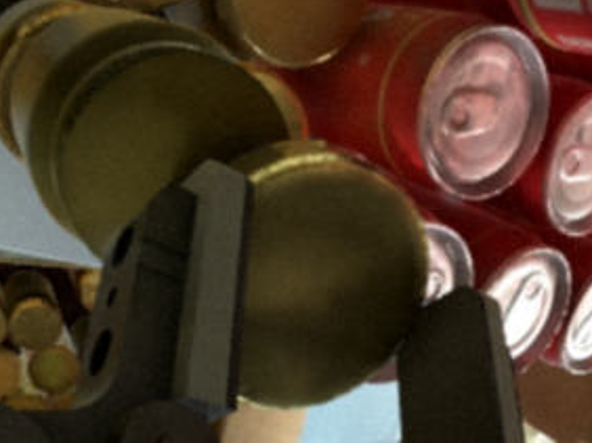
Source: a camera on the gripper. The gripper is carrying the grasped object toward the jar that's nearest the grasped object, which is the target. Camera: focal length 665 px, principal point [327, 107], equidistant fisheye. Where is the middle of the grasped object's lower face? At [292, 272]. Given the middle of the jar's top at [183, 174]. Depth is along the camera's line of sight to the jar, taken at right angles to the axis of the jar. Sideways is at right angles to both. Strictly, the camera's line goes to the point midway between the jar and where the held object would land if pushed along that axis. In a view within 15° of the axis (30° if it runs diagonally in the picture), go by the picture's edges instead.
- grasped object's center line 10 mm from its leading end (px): [314, 292]
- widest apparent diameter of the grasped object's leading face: 267 px
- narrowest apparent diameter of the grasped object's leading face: 229 px
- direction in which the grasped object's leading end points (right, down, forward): [-0.43, -0.13, 0.89]
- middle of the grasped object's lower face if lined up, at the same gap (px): [197, 186]
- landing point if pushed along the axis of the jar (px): [275, 258]
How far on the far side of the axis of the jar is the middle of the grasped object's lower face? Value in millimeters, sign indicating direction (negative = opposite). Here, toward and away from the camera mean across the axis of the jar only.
27.0
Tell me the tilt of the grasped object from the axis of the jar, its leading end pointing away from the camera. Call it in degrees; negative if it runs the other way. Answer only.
6
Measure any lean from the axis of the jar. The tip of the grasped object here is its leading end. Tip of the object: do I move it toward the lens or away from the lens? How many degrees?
Toward the lens, 6°
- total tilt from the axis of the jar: 6°
